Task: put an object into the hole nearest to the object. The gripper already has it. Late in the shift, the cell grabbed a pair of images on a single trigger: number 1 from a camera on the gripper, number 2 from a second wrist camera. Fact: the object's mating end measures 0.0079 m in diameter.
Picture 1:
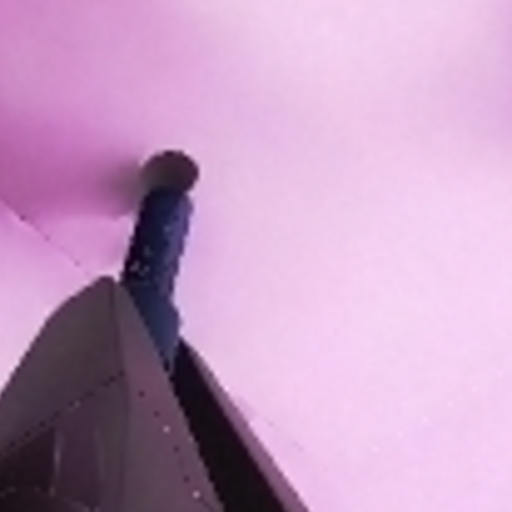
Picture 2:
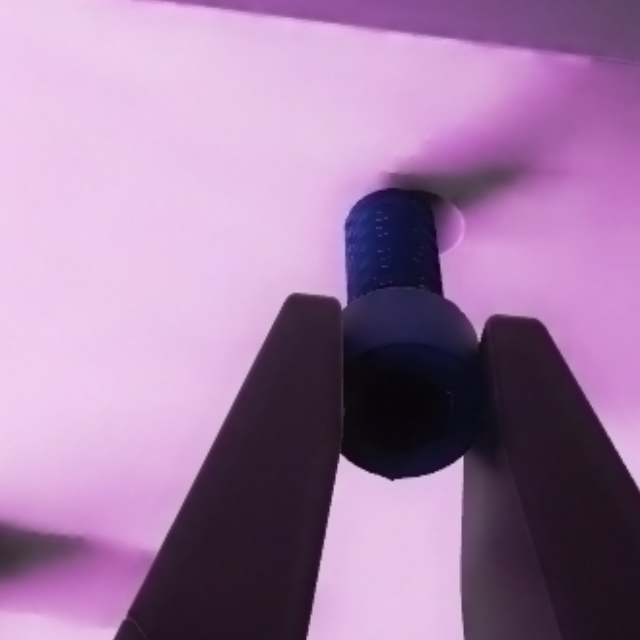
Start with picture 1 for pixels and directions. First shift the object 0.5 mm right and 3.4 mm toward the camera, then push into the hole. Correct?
Not yet. Swing the object's tail end 14 degrees right and 10 degrees toward the camera, pivoting on its leading end. Then make that move, and push it straight in.
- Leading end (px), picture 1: (167, 203)
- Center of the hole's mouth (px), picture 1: (169, 175)
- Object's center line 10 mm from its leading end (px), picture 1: (154, 256)
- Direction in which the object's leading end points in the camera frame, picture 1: [0.15, -0.62, 0.77]
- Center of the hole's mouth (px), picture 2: (413, 226)
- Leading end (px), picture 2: (389, 224)
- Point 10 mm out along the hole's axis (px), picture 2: (411, 312)
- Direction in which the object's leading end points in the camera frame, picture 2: [-0.03, -0.38, 0.92]
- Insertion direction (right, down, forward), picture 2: [0.03, -0.64, 0.77]
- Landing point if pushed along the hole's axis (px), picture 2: (390, 203)
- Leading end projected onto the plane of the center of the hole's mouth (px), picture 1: (167, 193)
